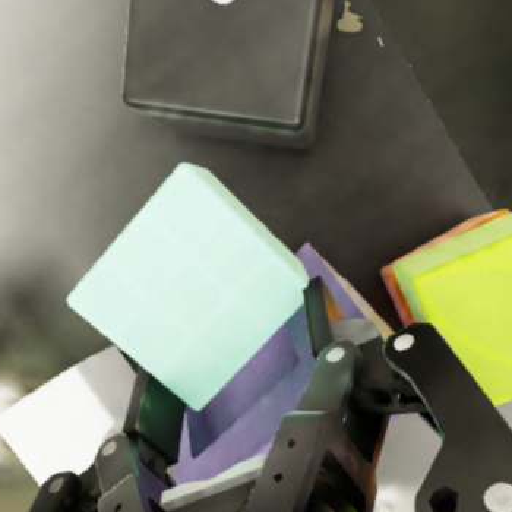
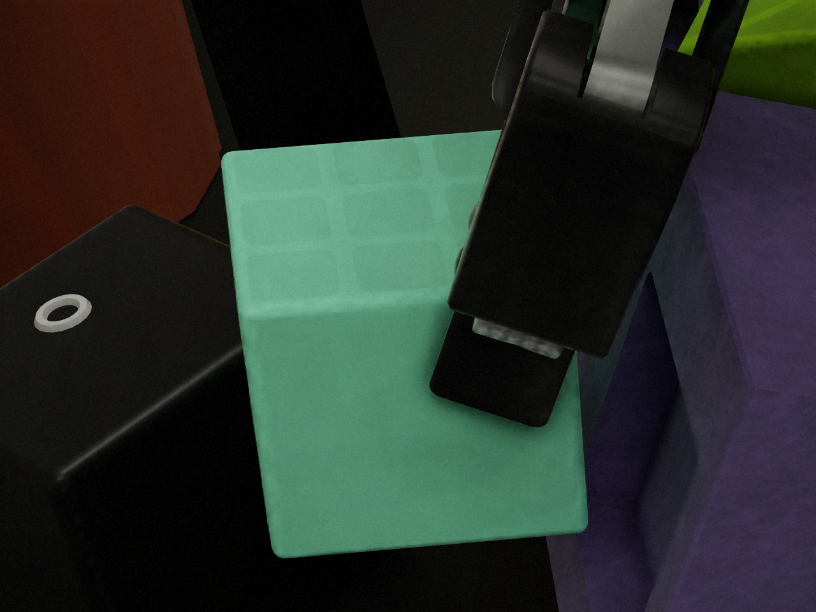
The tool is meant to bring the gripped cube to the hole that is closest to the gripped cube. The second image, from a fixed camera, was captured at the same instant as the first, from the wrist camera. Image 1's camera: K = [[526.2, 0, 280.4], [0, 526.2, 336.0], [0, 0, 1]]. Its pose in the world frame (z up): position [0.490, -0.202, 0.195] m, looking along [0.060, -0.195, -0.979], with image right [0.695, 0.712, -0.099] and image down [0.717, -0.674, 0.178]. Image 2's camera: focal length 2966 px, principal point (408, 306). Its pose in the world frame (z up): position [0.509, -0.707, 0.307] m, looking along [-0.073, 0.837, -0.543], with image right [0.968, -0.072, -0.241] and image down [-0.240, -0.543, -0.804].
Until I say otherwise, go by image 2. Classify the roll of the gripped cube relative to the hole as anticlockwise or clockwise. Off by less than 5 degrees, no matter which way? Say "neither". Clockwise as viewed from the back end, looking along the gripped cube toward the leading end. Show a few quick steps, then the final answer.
Across its leading end, its midline runs from (548, 200) to (566, 445)
Matched to the hole, that would run from (549, 203) to (565, 442)
So it's rolled about 2° anticlockwise
Answer: neither

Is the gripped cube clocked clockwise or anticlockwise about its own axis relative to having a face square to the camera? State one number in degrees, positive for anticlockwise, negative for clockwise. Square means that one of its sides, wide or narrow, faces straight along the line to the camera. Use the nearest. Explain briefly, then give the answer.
Across its leading end, its midline runs from (548, 200) to (566, 445)
Square to the camera, that would run from (537, 181) to (577, 470)
So it's rolled about 33° clockwise
Answer: -33

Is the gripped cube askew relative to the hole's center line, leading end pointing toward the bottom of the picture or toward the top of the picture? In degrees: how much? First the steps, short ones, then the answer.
Leading end at (557, 325)
50 mm back along its center line: (292, 361)
If it were straight, that would be at (296, 282)
The difference has a component of 78.6 px toward the bottom of the picture
At about 5.41 px/mm, that's 78.6 / 5.41 = 14.5 mm
Its back end leans asin(14.5 / 50) = 17° that way, so its leading end points toward the top of the picture
Answer: Up, 17 degrees

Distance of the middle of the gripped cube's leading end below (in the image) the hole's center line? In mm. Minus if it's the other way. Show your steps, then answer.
Leading end at (557, 325), hole at (629, 482)
Gap along the axis ≈ 15.2 mm
Pushed straight in, it lands at (635, 338)
Its miss has a component of 142.7 px toward the top of the picture
Scale that way ≈ 5.39 px/mm
Offset = 142.7 / 5.39 = 26.5 mm
Answer: -26.5

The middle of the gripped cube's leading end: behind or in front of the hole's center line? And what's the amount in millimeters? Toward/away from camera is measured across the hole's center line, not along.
Behind, 12.2 mm

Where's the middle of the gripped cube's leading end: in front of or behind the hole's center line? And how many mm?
Behind, 12.2 mm

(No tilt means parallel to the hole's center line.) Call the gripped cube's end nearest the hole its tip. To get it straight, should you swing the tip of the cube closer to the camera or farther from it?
farther

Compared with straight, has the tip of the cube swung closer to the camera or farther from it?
closer
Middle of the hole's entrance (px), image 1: (234, 373)
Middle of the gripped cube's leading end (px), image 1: (257, 333)
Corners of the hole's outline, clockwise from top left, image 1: (182, 382), (270, 297), (301, 361), (191, 462)
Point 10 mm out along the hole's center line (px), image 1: (217, 361)
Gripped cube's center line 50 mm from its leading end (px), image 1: (157, 244)
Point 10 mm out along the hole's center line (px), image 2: (577, 474)
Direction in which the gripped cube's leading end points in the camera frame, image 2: [0.99, -0.13, 0.05]
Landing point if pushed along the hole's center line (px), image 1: (282, 354)

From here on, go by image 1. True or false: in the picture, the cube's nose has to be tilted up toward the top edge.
True

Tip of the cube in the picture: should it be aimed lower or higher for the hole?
higher
